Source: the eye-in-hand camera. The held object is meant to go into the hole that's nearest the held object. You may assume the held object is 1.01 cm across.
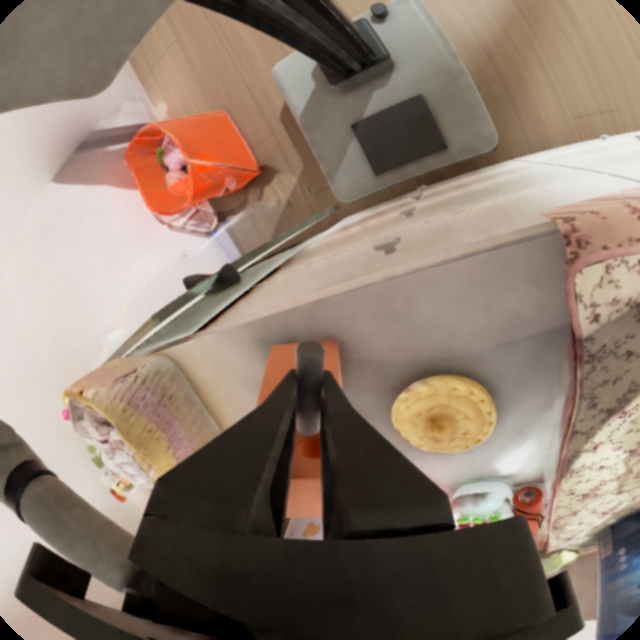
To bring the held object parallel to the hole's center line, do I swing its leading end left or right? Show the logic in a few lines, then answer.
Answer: Leading end at (308, 429)
30 mm back along its center line: (309, 379)
If it were straight, that would be at (297, 378)
The difference has a component of 12.0 px right
At about 2.67 px/mm, that's 12.0 / 2.67 = 4.5 mm
Its back end leans asin(4.5 / 30) = 9° that way, so its leading end points left
Answer: right
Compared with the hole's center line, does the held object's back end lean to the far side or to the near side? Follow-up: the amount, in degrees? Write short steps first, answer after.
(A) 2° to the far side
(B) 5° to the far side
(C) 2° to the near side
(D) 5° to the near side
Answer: If it were straight, the held object would be seen about 40° from end-on
It's seen about 38° from end-on
Its back end leans 40 - 38 = 2° to the near side, so its leading end points to the far side
Answer: C
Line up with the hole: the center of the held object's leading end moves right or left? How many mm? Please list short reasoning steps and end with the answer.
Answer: Leading end at (308, 429), hole at (315, 445)
Gap along the axis ≈ 13.2 mm
Pushed straight in, it lands at (312, 446)
Its miss has a component of 3.1 px left
Scale that way ≈ 2.13 px/mm
Offset = 3.1 / 2.13 = 1.5 mm
Answer: right, 1.5 mm
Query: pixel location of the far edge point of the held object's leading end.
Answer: (306, 420)
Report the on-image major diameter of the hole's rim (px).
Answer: 33 px
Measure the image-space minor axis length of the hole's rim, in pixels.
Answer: 25 px
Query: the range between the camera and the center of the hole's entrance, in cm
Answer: 14.5 cm
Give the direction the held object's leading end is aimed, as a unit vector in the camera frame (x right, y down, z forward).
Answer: [-0.04, 0.86, 0.52]
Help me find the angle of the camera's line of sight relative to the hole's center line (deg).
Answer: 37°
